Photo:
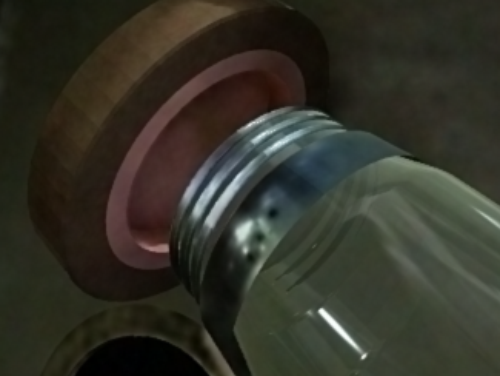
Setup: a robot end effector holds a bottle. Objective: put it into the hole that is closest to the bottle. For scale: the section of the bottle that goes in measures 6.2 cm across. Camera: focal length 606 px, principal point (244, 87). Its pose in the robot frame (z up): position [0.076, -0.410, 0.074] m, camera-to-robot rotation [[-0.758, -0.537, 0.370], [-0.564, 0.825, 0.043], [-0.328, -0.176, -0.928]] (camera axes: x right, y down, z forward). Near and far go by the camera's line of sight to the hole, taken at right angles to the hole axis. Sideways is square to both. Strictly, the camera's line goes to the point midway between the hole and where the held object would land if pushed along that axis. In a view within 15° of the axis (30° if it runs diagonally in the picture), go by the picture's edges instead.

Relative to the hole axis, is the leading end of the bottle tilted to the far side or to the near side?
far side

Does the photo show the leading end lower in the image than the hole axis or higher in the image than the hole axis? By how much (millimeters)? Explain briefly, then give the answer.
Leading end at (261, 201), hole at (217, 164)
Gap along the axis ≈ 18.8 mm
Pushed straight in, it lands at (217, 164)
Its miss has a component of 0.9 px toward the top of the picture
Scale that way ≈ 3.37 px/mm
Offset = 0.9 / 3.37 = 0.3 mm
Answer: higher, 0.3 mm

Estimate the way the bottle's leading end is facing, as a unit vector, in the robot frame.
[0.94, 0.00, -0.33]

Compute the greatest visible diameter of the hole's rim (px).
219 px

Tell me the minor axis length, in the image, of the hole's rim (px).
112 px

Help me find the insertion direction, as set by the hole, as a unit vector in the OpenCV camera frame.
[-0.68, -0.49, 0.55]

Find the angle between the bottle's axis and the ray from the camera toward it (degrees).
57°

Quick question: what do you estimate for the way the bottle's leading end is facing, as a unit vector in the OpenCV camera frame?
[-0.61, -0.45, 0.66]

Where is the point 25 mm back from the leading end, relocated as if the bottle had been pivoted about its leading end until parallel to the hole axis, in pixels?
(327, 258)

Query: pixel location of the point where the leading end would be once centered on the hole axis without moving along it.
(260, 202)
